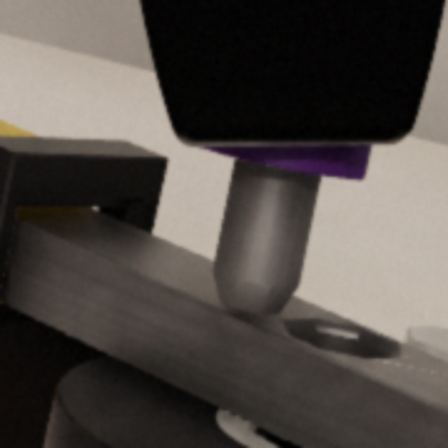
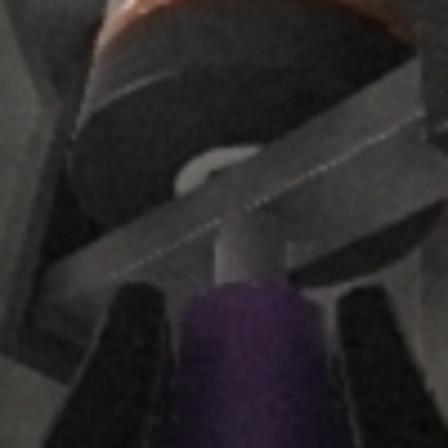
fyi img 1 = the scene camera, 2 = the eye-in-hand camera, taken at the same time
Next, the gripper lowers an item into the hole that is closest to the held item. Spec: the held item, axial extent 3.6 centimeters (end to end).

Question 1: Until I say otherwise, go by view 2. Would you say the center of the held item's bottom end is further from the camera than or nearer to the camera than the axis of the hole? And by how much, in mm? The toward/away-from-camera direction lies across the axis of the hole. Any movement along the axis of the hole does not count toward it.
nearer, 9 mm

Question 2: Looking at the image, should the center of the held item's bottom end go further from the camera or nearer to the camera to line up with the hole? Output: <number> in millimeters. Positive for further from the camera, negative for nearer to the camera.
9

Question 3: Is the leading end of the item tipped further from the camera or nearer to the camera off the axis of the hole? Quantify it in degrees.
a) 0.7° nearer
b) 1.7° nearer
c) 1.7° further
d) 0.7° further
c

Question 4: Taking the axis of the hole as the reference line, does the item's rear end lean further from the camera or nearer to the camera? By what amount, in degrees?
nearer, 1.7°

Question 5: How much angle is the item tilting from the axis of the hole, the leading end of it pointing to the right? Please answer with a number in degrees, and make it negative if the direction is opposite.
-5.1

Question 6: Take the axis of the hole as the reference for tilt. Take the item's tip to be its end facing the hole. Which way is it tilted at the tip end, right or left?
left
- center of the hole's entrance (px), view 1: (342, 338)
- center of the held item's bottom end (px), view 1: (250, 308)
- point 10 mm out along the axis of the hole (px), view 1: (366, 236)
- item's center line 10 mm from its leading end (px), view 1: (271, 203)
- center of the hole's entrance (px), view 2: (249, 251)
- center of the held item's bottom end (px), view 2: (251, 219)
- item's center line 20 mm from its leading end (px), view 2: (251, 363)
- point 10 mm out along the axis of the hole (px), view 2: (242, 318)
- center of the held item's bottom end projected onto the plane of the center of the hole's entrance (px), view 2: (251, 213)
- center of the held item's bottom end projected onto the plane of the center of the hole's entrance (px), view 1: (248, 317)
